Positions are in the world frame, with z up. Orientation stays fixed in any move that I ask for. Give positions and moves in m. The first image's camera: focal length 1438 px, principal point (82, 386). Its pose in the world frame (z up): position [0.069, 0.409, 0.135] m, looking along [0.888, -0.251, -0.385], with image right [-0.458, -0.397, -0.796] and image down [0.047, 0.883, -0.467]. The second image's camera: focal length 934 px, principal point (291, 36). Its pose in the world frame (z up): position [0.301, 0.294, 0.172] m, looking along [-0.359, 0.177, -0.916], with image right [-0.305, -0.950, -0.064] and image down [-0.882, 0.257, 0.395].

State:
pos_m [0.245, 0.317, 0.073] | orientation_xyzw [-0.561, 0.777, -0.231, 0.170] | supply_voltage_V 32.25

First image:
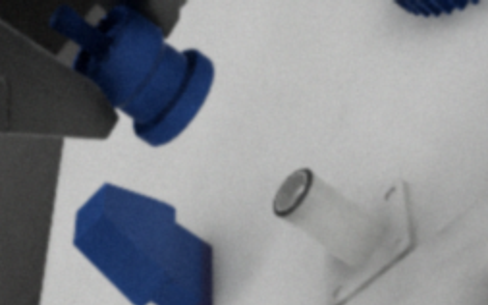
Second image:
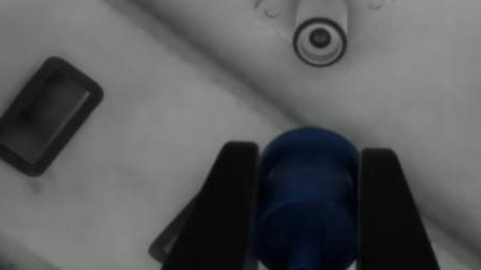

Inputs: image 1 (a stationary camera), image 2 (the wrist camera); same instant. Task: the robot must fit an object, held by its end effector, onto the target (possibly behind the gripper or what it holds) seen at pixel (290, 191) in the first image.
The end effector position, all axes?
[0.245, 0.317, 0.073]

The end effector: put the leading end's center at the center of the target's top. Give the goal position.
[0.252, 0.315, 0.048]

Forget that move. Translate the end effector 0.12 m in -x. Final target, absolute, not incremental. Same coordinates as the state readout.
[0.125, 0.317, 0.073]

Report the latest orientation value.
[-0.561, 0.777, -0.231, 0.170]
